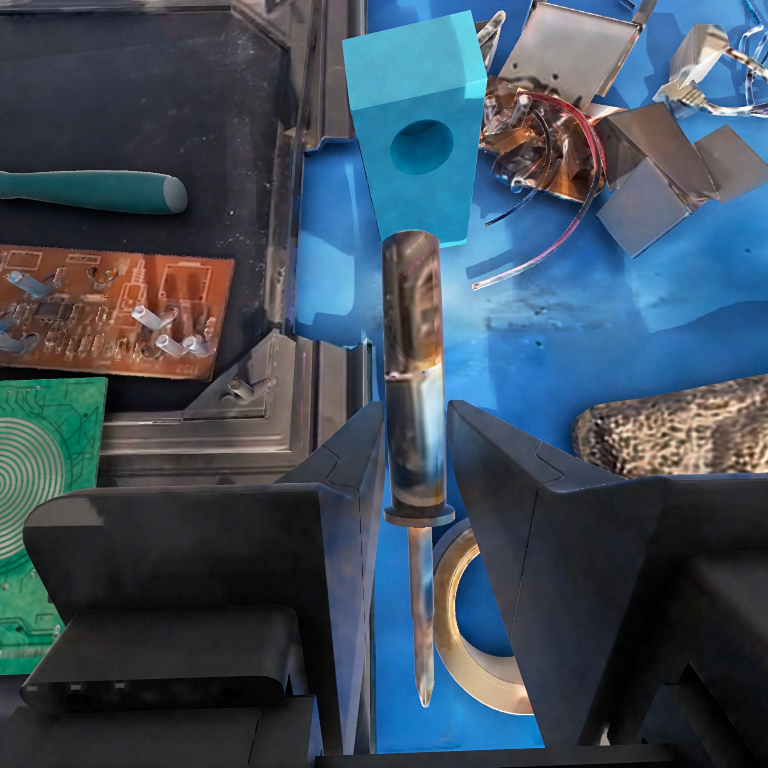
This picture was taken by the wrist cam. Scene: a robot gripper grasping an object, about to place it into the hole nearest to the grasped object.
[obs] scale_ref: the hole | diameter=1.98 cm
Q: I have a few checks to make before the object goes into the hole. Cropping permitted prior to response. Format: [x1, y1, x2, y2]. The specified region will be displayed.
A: [180, 70, 600, 490]
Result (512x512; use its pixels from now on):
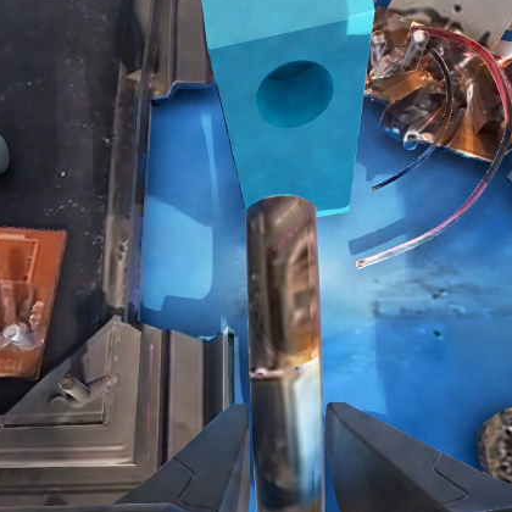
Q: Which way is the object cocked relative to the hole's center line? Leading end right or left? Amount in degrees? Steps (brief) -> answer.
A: Leading end at (280, 206)
50 mm back along its center line: (287, 412)
If it were straight, that would be at (311, 406)
The difference has a component of 27.5 px left
At about 4.45 px/mm, that's 27.5 / 4.45 = 6.2 mm
Its rear end leans asin(6.2 / 50) = 7° that way, so its leading end points right
Final answer: right, 7°
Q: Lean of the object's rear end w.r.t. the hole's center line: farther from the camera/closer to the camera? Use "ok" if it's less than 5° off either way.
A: farther
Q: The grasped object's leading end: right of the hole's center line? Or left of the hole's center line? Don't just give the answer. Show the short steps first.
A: Leading end at (280, 206), hole at (294, 96)
Gap along the axis ≈ 29.0 mm
Pushed straight in, it lands at (265, 110)
Its miss has a component of 30.7 px left
Scale that way ≈ 3.98 px/mm
Offset = 30.7 / 3.98 = 7.7 mm
Final answer: left
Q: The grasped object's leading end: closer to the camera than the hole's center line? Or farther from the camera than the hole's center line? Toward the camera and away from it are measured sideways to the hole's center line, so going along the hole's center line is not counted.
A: farther
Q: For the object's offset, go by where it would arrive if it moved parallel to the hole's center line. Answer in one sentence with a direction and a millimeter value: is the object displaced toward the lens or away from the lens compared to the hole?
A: It is displaced 1.8 mm away from the lens.
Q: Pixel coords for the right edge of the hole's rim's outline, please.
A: (333, 86)
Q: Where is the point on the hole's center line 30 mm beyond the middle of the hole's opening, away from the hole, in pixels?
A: (312, 198)
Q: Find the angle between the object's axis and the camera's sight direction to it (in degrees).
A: 65°
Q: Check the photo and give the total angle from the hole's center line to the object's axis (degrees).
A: 12°
